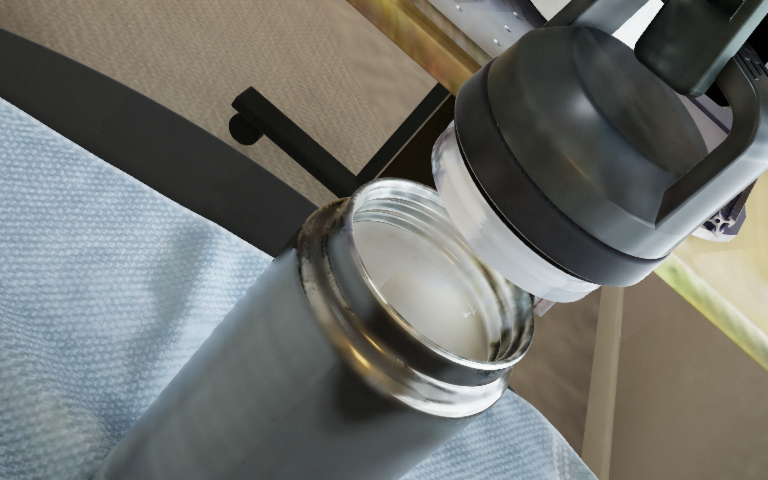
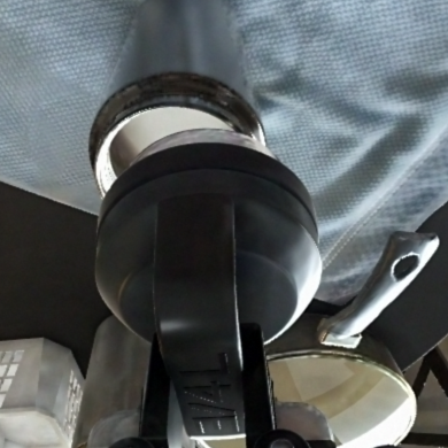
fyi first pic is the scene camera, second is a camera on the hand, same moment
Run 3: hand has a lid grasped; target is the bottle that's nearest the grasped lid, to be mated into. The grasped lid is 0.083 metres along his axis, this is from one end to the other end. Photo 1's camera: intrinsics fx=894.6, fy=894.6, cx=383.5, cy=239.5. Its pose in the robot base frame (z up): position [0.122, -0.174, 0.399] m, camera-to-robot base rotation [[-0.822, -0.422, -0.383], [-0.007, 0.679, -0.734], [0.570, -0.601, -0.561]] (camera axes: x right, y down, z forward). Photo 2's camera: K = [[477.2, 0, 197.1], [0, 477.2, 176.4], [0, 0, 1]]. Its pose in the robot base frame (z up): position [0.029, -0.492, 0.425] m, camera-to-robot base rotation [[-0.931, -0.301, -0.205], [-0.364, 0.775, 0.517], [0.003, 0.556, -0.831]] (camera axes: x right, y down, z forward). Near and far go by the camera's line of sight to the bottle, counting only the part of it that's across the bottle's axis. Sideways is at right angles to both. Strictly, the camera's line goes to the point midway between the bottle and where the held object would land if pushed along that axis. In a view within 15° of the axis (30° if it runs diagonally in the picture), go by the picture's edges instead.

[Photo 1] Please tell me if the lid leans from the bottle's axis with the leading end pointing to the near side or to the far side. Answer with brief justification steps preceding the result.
If it were straight, the lid would be seen about 63° from end-on
It's seen about 61° from end-on
Its tail end leans 63 - 61 = 2° to the near side, so its leading end points to the far side
Answer: far side
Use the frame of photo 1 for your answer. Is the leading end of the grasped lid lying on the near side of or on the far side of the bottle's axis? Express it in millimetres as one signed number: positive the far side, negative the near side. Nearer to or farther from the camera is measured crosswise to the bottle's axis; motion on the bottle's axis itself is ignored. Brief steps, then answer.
Photo 1: leading end at [516, 210], bottle at [446, 266]
Photo 2: leading end at [206, 200], bottle at [176, 178]
Let g be the gap along the axis, d the offset away from photo 1's camera, and s the offset downward in photo 1
s ≈ 2.6 mm
In photo 1 it looks 28.0 mm out along the axis: 0.84 g + 0.54 d = 28.0
In photo 2 it looks 7.8 mm out along the axis: 0.56 g - 0.54 d + 0.63 s = 7.8
Solving: g = 24.4 mm, d = 13.9 mm
Answer: 13.9
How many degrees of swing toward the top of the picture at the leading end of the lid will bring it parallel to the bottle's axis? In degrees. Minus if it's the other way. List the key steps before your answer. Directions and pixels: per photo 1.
Leading end at [516, 210]
50 mm back along its center line: [635, 108]
If it were straight, that would be at [632, 101]
The difference has a component of 7.6 px toward the bottom of the picture
At about 3.57 px/mm, that's 7.6 / 3.57 = 2.1 mm
Its tail end leans asin(2.1 / 50) = 2° that way, so its leading end points toward the top of the picture
Answer: -2
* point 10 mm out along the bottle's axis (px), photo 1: [465, 247]
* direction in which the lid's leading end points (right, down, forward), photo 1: [-0.58, 0.56, 0.59]
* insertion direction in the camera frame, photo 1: [-0.57, 0.60, 0.56]
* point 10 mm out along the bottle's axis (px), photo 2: [175, 191]
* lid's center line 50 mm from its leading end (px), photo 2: [208, 301]
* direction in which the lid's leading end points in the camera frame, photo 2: [0.00, -0.60, 0.80]
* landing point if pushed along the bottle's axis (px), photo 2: [205, 167]
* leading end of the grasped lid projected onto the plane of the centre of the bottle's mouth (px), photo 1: [468, 256]
